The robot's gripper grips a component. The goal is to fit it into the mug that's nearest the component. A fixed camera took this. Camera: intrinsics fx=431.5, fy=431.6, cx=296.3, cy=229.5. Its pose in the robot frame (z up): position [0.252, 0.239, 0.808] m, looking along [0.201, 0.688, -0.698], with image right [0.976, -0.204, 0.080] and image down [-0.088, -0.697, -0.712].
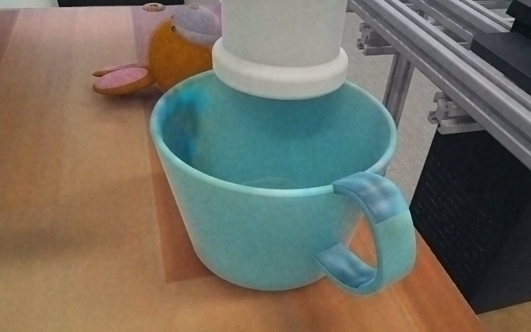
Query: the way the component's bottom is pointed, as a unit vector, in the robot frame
[-0.02, -0.05, -1.00]
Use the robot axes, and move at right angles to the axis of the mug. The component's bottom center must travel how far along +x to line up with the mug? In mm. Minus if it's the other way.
0
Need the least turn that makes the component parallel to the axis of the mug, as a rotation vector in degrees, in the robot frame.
[3, -1, 0]
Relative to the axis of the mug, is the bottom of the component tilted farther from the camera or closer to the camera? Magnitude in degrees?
3° closer
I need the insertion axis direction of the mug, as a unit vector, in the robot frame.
[0.00, 0.00, -1.00]
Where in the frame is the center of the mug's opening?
(276, 115)
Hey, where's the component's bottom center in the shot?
(279, 72)
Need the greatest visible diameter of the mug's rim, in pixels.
233
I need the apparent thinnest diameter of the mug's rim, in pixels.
121
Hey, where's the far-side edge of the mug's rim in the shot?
(279, 66)
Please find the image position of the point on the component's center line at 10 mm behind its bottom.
(282, 24)
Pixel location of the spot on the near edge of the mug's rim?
(272, 187)
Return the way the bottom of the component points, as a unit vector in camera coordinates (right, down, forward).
[-0.09, 0.74, 0.66]
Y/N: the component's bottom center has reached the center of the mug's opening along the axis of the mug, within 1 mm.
no
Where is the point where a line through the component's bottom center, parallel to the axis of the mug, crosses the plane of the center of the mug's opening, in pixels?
(277, 115)
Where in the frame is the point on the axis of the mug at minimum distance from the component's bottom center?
(278, 71)
